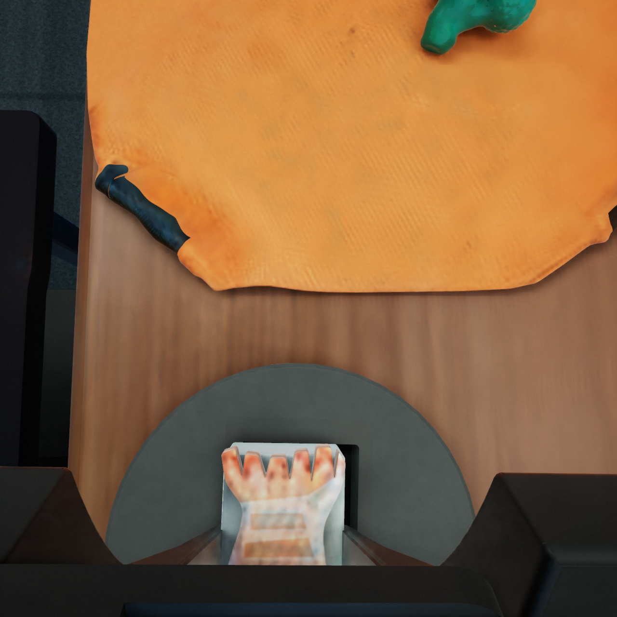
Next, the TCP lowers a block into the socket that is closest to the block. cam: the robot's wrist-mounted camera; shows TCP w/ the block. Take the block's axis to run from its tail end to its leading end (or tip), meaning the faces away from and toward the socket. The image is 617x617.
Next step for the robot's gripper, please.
Shift the block 4 mm right and 3 mm to the far side. Then slide it straight in.
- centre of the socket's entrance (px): (295, 552)
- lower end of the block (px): (282, 544)
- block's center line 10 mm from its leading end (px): (281, 556)
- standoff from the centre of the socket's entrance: 1 mm
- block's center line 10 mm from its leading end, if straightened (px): (282, 556)
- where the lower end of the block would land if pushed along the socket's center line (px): (282, 543)
